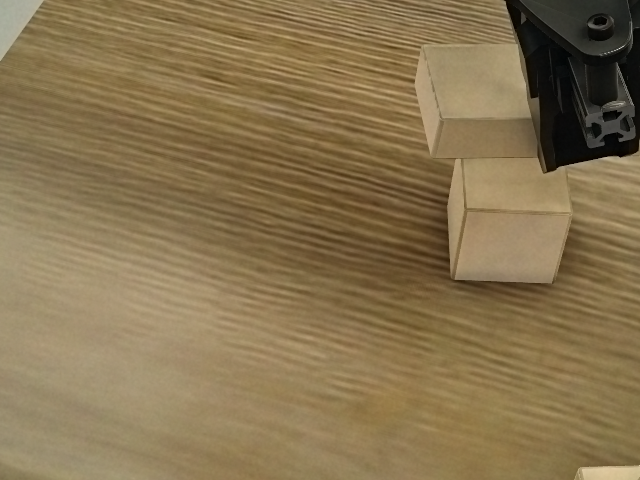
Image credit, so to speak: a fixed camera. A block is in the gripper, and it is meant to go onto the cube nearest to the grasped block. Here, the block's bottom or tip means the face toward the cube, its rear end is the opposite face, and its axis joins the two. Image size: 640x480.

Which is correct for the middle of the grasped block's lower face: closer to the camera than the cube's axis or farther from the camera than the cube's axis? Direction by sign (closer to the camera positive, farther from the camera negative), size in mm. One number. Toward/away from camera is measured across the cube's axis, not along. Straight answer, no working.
5
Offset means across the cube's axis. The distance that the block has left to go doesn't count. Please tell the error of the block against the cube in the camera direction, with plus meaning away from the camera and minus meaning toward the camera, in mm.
-5 mm
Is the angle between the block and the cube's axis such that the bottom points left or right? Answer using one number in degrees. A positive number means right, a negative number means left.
-2.6
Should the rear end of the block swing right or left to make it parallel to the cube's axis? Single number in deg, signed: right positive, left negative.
-2.6
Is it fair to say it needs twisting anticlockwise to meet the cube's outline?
No
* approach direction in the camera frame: [-0.04, 0.66, 0.75]
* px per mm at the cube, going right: 3.6
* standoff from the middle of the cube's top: 27 mm
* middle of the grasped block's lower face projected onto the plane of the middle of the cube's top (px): (519, 188)
